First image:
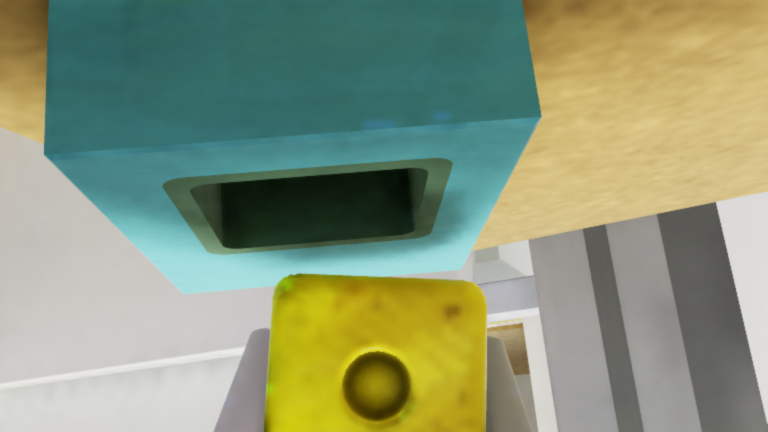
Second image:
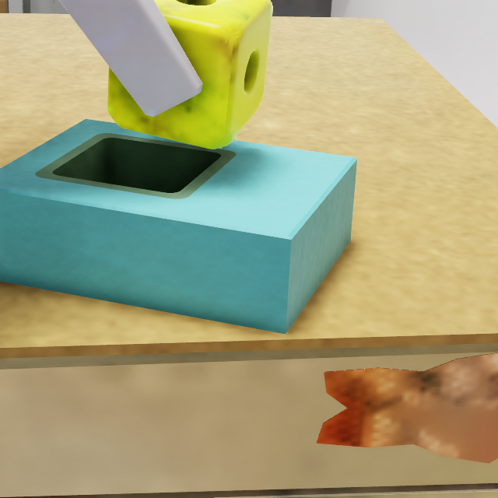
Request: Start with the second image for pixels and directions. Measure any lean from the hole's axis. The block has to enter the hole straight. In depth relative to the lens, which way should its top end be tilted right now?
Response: Away from the lens
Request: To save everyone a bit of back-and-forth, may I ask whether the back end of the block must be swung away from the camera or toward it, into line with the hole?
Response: Away
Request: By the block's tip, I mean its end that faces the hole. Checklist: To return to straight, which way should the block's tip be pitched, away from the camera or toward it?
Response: The tip should be pitched 9° toward the camera.
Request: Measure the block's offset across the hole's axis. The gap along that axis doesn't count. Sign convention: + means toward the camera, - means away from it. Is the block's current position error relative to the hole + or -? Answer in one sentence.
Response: The error is -.
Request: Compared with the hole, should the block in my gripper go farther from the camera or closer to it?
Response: It should go closer to the camera.
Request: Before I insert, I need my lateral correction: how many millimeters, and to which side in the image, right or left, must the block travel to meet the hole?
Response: 14 mm, left
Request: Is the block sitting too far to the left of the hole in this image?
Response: No
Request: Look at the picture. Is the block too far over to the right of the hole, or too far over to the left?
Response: right
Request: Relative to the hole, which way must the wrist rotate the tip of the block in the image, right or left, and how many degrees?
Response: Right, 2 degrees
